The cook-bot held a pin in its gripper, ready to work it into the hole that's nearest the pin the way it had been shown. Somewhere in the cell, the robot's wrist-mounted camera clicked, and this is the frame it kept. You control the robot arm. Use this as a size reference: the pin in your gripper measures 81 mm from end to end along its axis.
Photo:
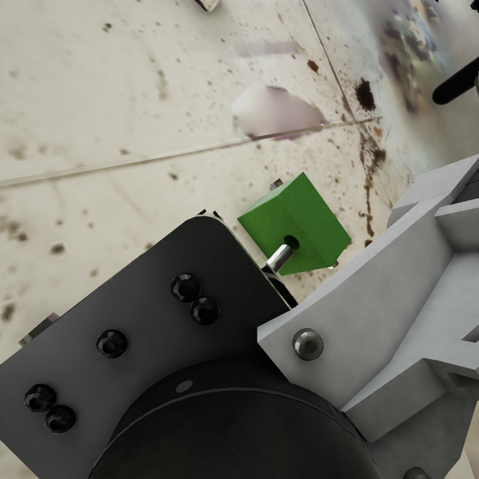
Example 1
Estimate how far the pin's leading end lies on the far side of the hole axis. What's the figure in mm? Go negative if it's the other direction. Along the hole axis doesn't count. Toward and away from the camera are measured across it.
+8
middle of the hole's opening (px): [291, 242]
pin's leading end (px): [286, 250]
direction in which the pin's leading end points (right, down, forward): [0.60, -0.56, 0.57]
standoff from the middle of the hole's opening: 1 mm
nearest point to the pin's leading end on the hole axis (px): [290, 243]
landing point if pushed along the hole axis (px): [288, 248]
